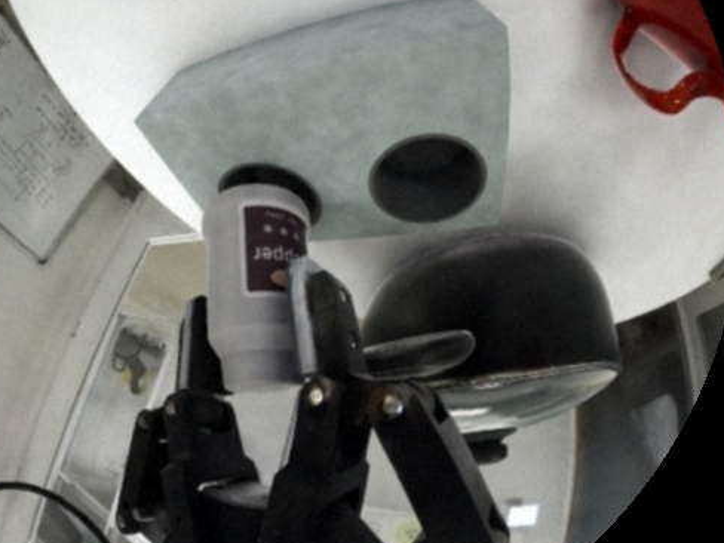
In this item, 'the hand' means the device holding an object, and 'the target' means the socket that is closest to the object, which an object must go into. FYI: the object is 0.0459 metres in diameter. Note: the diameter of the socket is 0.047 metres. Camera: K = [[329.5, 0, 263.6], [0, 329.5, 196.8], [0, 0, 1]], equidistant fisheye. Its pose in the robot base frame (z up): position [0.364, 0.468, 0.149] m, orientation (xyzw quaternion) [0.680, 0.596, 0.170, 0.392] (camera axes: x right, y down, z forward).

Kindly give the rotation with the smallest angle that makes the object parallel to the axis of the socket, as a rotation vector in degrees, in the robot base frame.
[16, -4, 0]

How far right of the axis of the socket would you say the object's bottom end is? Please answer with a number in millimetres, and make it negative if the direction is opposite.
-3.5

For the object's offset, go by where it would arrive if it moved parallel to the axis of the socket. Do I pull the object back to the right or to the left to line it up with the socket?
right

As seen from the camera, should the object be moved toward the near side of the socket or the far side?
far

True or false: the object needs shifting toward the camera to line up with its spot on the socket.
False

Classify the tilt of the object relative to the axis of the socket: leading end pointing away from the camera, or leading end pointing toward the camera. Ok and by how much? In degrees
3 degrees away

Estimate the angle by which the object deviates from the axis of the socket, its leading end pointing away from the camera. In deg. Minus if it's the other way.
3

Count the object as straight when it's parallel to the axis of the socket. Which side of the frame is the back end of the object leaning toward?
Right

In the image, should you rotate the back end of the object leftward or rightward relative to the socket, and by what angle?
Leftward, 16°

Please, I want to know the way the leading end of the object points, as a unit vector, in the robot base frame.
[-0.06, -0.27, -0.96]

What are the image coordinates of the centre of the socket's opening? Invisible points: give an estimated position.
(268, 203)

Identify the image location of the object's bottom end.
(255, 219)

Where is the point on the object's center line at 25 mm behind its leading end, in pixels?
(257, 271)

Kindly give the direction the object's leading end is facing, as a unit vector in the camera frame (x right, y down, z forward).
[-0.04, -0.75, 0.66]

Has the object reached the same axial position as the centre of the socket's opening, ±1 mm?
no

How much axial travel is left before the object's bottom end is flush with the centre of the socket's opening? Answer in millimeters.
15.9 mm

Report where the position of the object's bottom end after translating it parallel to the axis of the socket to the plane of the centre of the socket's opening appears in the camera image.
(264, 192)

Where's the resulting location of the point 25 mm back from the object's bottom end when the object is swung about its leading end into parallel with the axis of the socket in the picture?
(239, 269)
